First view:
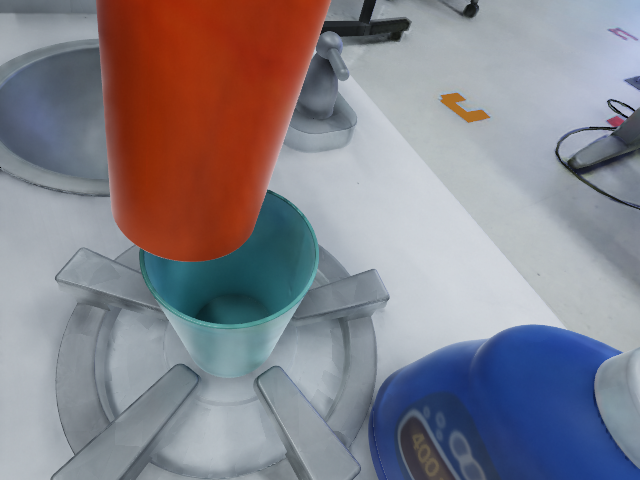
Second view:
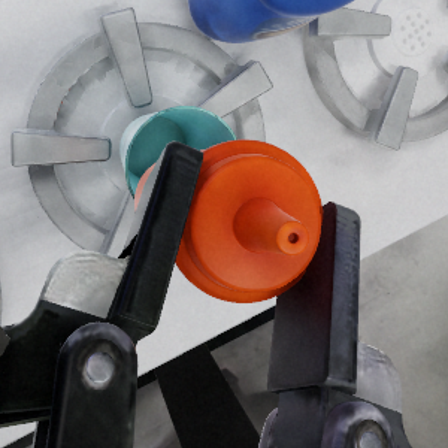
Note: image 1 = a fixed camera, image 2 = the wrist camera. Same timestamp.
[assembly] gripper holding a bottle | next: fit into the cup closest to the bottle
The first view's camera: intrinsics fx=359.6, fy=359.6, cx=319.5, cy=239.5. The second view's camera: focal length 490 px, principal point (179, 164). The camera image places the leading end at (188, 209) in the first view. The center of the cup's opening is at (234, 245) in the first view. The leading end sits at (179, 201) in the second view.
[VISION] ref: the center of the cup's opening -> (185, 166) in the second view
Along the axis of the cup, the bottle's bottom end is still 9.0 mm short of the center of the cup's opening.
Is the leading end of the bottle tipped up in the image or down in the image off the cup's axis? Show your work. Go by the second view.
Leading end at (179, 201)
50 mm back along its center line: (209, 210)
If it were straight, that would be at (220, 237)
The difference has a component of 27.7 px up in the image
At about 3.41 px/mm, that's 27.7 / 3.41 = 8.1 mm
Its back end leans asin(8.1 / 50) = 9° that way, so its leading end points down in the image
So: down
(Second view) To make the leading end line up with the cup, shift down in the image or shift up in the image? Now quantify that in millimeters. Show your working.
Leading end at (179, 201), cup at (185, 166)
Gap along the axis ≈ 9.0 mm
Pushed straight in, it lands at (174, 196)
Its miss has a component of 29.6 px down in the image
Scale that way ≈ 2.45 px/mm
Offset = 29.6 / 2.45 = 12.1 mm
So: up, 12.1 mm
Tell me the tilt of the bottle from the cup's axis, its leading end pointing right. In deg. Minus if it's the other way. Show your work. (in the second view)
Leading end at (179, 201)
50 mm back along its center line: (209, 210)
If it were straight, that would be at (220, 237)
The difference has a component of 10.5 px left
At about 3.35 px/mm, that's 10.5 / 3.35 = 3.1 mm
Its back end leans asin(3.1 / 50) = 4° that way, so its leading end points right
So: 4
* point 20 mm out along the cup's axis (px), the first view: (235, 197)
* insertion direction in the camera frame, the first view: [-0.20, 0.58, 0.79]
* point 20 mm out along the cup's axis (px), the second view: (198, 174)
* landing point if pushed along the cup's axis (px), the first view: (191, 229)
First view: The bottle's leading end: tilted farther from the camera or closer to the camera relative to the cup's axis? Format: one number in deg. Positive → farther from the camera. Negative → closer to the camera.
-2
